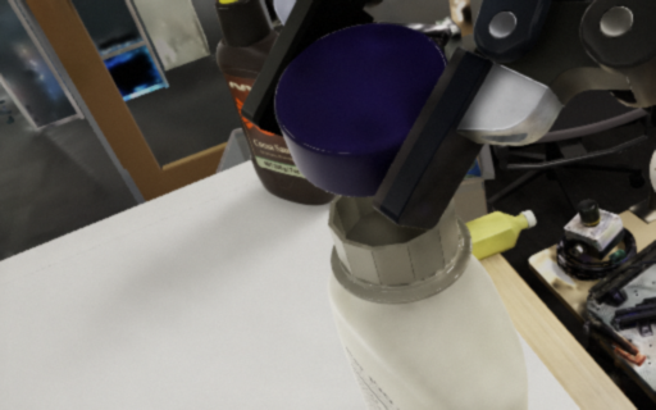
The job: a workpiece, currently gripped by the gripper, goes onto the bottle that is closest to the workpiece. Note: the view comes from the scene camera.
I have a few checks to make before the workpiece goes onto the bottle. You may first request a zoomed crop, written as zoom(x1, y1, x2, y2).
zoom(210, 0, 540, 330)
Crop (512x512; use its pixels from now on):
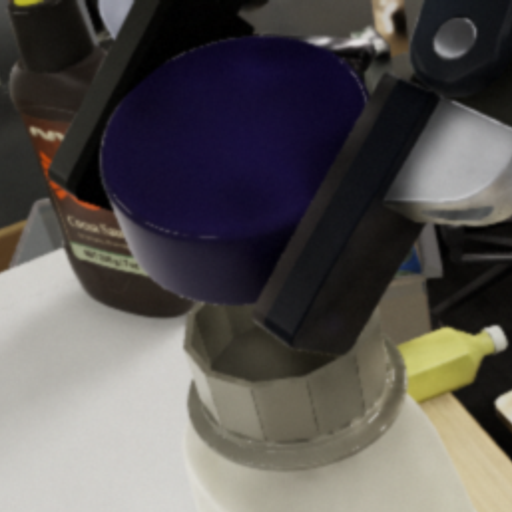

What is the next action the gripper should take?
Swing the workpiece's upper end 18.4 degrees away from the viewer, pivoting on its lower end. Then guide it straight on.

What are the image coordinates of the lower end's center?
(249, 201)

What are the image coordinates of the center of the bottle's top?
(279, 317)

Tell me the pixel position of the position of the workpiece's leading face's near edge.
(275, 305)

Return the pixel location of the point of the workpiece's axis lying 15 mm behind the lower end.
(231, 137)

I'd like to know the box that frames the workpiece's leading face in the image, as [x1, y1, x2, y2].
[126, 108, 379, 307]

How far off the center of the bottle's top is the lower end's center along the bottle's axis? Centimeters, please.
2.44 cm

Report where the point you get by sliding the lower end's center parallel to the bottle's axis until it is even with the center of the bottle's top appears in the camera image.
(277, 316)

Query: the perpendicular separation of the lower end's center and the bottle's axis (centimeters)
0.05 cm
